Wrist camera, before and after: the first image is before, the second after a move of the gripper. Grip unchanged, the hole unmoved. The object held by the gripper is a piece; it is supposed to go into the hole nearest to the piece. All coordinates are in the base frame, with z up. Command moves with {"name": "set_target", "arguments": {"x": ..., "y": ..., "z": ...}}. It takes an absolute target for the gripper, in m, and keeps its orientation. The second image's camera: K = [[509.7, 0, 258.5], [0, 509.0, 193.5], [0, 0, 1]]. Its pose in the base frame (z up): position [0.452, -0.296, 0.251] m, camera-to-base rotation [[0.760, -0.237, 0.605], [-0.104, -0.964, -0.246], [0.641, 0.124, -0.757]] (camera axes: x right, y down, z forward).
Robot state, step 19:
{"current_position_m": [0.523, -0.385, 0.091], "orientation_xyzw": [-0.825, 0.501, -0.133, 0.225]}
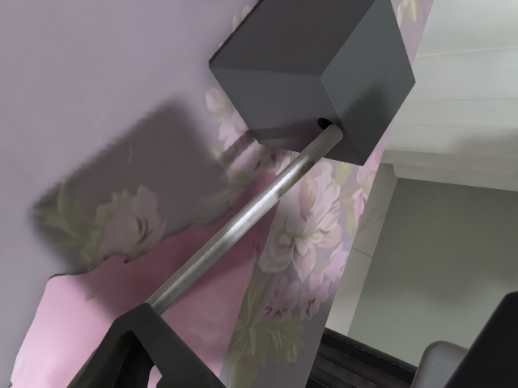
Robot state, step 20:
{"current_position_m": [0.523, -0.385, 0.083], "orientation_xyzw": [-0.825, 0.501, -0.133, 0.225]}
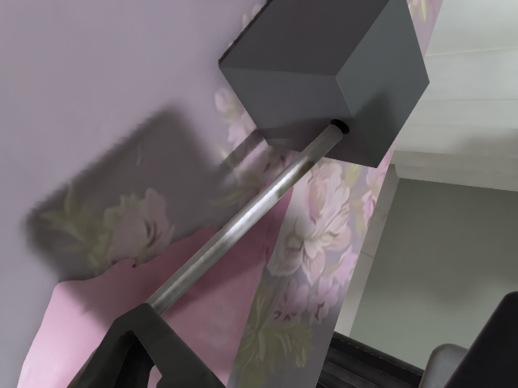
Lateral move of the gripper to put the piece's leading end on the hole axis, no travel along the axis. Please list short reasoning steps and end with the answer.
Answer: Now at [0.523, -0.385, 0.083]
Move by [-0.001, 0.001, 0.002]
x: 0.523 - 0.001 = 0.522
y: -0.385 + 0.001 = -0.384
z: 0.083 + 0.002 = 0.085
Final answer: {"name": "set_target", "arguments": {"x": 0.522, "y": -0.384, "z": 0.085}}
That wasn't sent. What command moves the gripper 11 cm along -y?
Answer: {"name": "set_target", "arguments": {"x": 0.523, "y": -0.495, "z": 0.083}}
